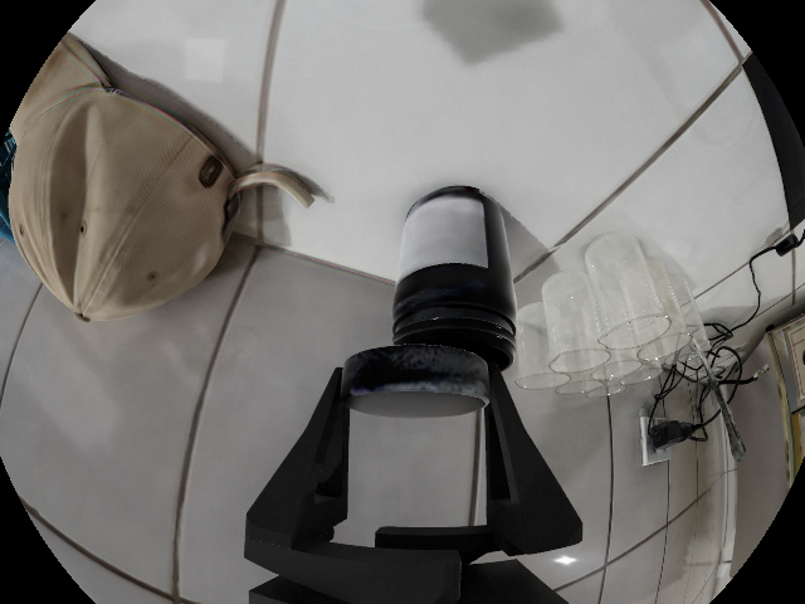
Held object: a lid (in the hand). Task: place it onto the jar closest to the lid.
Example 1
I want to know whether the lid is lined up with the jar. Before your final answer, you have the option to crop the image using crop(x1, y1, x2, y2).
crop(260, 200, 600, 540)
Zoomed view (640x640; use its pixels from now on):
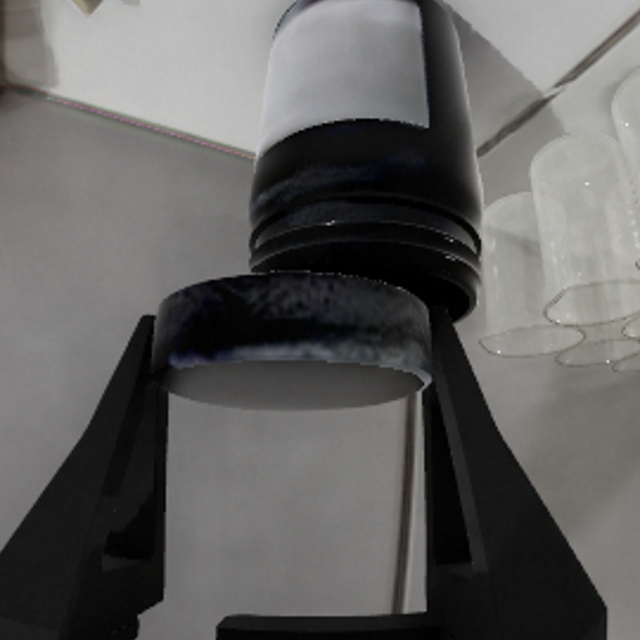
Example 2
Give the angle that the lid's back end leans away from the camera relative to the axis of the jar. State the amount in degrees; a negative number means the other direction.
0
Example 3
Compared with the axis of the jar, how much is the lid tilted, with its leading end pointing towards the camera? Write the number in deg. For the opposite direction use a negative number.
0
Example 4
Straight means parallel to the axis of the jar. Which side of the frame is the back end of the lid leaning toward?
Right
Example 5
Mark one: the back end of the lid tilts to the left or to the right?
right
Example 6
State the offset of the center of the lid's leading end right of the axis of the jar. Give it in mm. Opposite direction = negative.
-17.2
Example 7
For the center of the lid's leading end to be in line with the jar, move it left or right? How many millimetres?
17.2 mm right
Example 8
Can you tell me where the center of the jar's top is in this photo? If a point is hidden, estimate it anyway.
[363, 308]
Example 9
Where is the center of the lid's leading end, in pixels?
[292, 323]
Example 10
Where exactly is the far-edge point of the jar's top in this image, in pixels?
[355, 340]
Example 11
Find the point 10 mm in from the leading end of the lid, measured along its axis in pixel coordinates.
[291, 363]
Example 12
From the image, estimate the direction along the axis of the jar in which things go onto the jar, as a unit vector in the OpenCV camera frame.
[0.10, -0.85, 0.51]
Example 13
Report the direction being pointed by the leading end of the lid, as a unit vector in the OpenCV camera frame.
[0.03, -0.85, 0.52]
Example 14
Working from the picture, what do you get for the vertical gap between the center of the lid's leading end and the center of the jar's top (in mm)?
6.6
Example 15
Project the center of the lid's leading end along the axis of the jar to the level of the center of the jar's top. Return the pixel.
[294, 298]
